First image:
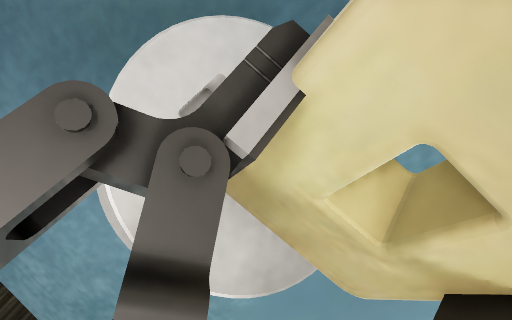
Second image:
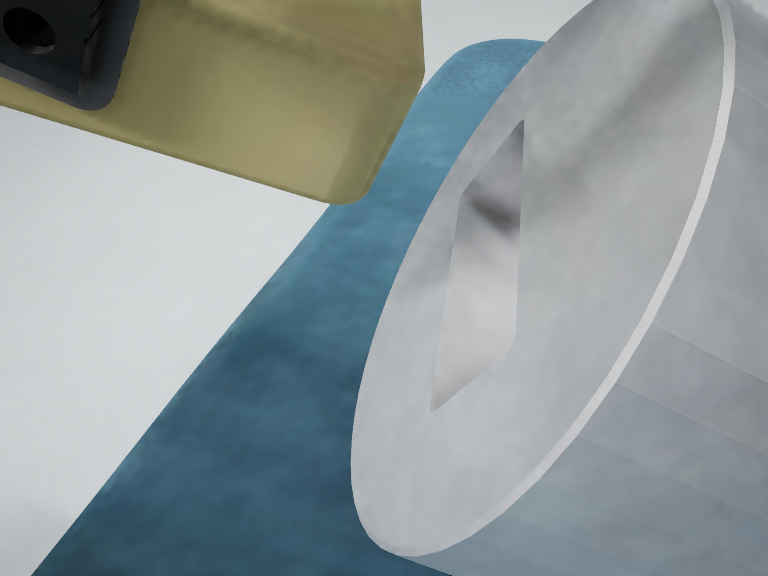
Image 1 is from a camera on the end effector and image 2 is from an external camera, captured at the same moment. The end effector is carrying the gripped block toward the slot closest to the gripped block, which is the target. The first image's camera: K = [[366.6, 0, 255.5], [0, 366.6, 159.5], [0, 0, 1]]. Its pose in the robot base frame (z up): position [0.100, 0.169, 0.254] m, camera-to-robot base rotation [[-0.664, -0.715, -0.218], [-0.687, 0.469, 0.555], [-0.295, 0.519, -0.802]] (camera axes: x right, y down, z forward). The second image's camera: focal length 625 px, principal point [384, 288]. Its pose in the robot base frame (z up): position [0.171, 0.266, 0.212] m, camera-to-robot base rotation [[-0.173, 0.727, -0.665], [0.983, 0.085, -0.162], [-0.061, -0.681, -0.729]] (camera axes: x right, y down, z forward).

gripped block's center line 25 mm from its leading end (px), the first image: [335, 192]
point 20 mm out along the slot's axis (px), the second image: [405, 213]

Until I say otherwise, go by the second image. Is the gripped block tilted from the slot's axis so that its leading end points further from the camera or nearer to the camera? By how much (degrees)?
4° further

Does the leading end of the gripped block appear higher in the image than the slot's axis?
yes

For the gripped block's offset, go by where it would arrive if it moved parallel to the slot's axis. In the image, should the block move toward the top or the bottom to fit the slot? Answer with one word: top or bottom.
bottom
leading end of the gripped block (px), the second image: [397, 61]

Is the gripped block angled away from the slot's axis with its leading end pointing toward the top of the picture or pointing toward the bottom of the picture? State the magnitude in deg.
8° up

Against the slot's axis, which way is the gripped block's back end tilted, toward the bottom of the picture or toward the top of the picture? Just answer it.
down
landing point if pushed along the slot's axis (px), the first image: [254, 209]
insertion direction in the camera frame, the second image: [0.88, 0.42, 0.23]
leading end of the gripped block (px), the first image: [297, 207]

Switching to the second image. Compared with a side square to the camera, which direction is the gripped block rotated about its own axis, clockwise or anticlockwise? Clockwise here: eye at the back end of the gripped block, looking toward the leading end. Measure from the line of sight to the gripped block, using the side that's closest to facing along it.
clockwise
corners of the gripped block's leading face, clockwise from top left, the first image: [255, 126], [371, 228], [341, 291], [210, 182]
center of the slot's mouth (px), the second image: [480, 251]
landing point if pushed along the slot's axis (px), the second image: [536, 140]
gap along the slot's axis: 36.1 mm
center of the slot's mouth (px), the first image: [253, 149]

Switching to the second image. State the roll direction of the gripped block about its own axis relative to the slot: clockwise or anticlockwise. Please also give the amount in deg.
3° anticlockwise
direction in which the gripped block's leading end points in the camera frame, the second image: [0.93, 0.27, 0.26]
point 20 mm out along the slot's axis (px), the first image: [273, 141]
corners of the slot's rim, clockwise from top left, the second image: [524, 115], [515, 345], [428, 416], [460, 195]

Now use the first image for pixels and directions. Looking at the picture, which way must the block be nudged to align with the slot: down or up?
Up
